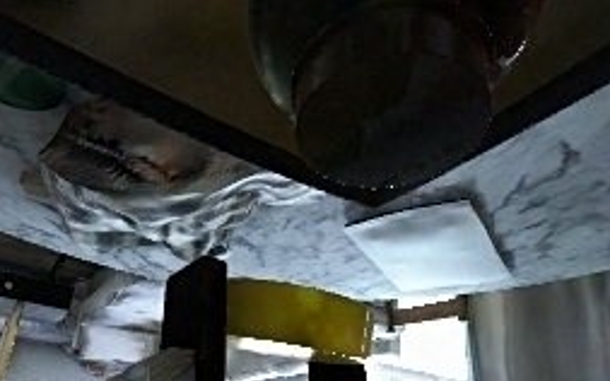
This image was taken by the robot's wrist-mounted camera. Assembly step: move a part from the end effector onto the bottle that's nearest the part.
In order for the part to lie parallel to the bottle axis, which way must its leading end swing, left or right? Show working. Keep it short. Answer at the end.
Leading end at (283, 303)
10 mm back along its center line: (278, 334)
If it were straight, that would be at (282, 334)
The difference has a component of 3.7 px left
At about 3.16 px/mm, that's 3.7 / 3.16 = 1.2 mm
Its tail end leans asin(1.2 / 10) = 7° that way, so its leading end points right
So: Left

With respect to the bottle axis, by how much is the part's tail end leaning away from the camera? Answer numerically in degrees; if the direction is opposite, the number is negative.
5

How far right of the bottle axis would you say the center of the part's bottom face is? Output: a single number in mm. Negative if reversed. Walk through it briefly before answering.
Leading end at (283, 303), bottle at (387, 136)
Gap along the axis ≈ 38.8 mm
Pushed straight on, it lands at (290, 197)
Its miss has a component of 94.3 px left
Scale that way ≈ 3.27 px/mm
Offset = 94.3 / 3.27 = 28.8 mm
So: -28.8

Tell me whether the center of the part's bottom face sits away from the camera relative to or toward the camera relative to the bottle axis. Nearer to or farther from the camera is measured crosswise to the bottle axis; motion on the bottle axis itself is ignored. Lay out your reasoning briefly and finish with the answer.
Leading end at (283, 303), bottle at (387, 136)
Gap along the axis ≈ 38.8 mm
Pushed straight on, it lands at (290, 197)
Its miss has a component of 57.1 px away from the camera
Scale that way ≈ 1.99 px/mm
Offset = 57.1 / 1.99 = 28.7 mm
So: Away
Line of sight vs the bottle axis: 51°
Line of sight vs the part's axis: 79°
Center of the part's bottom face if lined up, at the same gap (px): (390, 270)
